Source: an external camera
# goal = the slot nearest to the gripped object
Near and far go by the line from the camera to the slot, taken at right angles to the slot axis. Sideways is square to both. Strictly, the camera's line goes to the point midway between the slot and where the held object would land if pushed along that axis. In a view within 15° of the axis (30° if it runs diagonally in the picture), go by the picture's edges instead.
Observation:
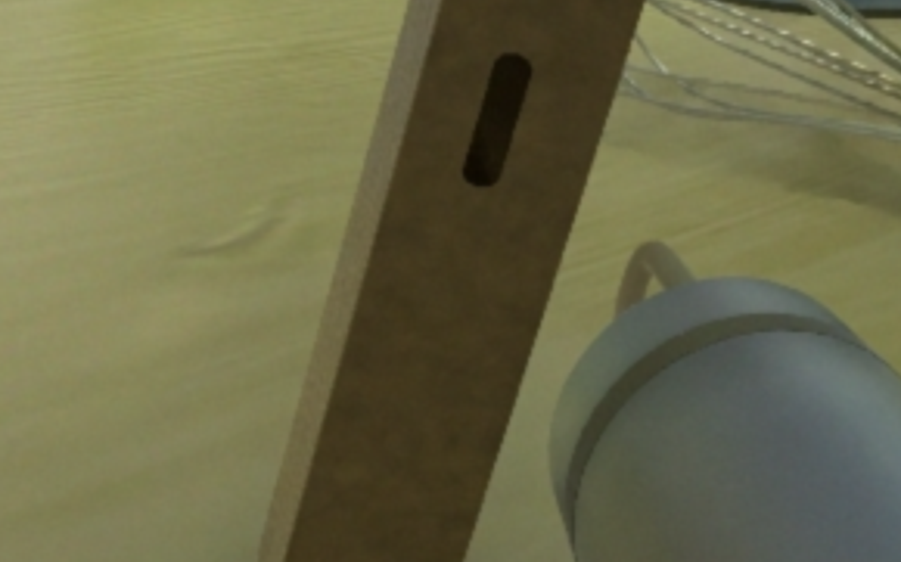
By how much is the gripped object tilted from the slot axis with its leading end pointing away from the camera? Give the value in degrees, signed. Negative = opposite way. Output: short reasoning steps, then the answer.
If it were straight, the gripped object would be seen about 29° from end-on
It's seen about 25° from end-on
Its tail end leans 29 - 25 = 4° toward the camera, so its leading end points away from the camera
Answer: 4
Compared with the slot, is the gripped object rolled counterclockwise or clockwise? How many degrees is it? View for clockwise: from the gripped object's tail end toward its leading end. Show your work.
Across its leading end, its midline runs from [613, 293] to [640, 296]
Matched to the slot, that would run from [613, 292] to [640, 298]
So it's rolled about 6° counterclockwise
Answer: Counterclockwise, 6°
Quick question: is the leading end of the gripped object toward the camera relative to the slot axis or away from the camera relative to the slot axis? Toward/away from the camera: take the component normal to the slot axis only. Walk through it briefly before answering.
Leading end at [627, 295], slot at [497, 121]
Gap along the axis ≈ 29.7 mm
Pushed straight in, it lands at [556, 164]
Its miss has a component of 64.7 px away from the camera
Scale that way ≈ 9.86 px/mm
Offset = 64.7 / 9.86 = 6.6 mm
Answer: Away
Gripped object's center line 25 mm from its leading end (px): [731, 462]
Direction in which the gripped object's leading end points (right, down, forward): [-0.18, -0.23, 0.96]
